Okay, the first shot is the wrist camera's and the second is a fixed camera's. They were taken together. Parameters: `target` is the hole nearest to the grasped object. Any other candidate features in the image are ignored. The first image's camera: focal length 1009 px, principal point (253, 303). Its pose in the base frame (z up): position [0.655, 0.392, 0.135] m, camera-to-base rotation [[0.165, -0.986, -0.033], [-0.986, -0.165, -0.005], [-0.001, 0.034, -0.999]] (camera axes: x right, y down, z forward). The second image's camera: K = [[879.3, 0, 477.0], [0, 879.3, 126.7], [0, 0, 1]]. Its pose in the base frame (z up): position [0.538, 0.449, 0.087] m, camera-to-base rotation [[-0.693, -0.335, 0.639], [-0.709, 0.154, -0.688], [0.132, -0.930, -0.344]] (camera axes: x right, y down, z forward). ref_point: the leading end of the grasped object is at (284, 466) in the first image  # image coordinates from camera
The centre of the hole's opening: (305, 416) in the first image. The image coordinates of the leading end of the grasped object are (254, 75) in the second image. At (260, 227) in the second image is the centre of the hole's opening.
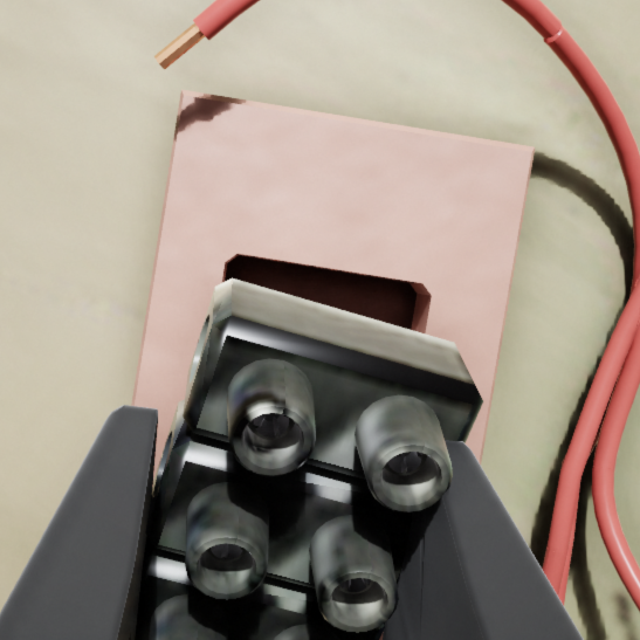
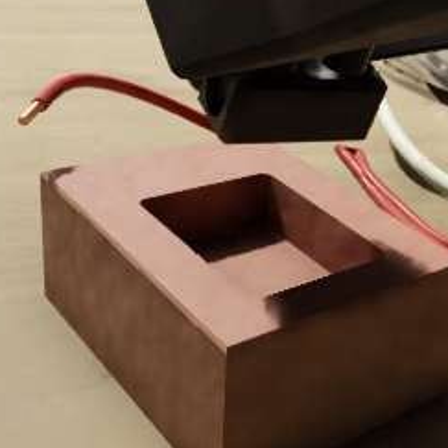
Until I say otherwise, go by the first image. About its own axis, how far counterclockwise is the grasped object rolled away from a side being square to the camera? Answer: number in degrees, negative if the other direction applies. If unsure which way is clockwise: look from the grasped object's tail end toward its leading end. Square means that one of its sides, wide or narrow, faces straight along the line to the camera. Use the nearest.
-22

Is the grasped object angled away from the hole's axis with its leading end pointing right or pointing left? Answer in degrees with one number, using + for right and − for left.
-1

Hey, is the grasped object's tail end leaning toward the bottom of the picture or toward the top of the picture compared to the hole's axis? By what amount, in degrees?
19° down

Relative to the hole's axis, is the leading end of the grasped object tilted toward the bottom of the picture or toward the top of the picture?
up

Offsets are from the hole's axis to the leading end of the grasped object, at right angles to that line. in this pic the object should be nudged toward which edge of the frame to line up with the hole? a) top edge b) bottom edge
a

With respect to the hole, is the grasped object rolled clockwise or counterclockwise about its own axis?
clockwise

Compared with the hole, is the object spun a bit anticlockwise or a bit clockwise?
clockwise
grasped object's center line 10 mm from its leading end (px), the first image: (289, 533)
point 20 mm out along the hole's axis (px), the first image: (316, 449)
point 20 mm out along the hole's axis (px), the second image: (266, 101)
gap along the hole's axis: 25 mm
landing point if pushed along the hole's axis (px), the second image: (246, 235)
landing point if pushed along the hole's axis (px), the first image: (277, 423)

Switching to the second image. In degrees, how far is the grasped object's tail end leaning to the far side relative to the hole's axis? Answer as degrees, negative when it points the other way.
-14

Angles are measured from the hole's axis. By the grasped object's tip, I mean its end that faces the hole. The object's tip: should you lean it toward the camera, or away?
toward

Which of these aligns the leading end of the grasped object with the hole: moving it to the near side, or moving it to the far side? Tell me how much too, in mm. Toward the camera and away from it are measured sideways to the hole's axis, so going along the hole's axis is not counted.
3 mm to the far side
